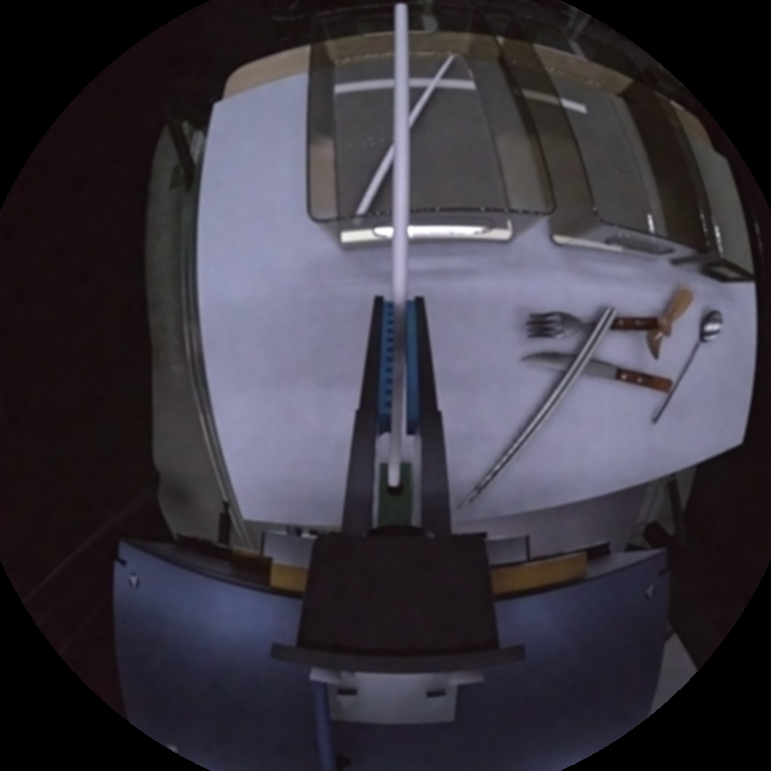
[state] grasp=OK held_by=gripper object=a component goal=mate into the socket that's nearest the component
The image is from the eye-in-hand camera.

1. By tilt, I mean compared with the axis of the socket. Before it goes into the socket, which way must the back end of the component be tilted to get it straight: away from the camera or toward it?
The back end must be tilted 3° away from the camera.

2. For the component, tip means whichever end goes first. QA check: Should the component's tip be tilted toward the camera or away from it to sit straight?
The tip should be tilted 3° toward the camera.

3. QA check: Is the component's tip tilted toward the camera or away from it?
The tip is tilted 3° away from the camera.

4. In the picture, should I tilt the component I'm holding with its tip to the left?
No

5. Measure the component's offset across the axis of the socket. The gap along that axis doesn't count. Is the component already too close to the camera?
Yes

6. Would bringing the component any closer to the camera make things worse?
Yes
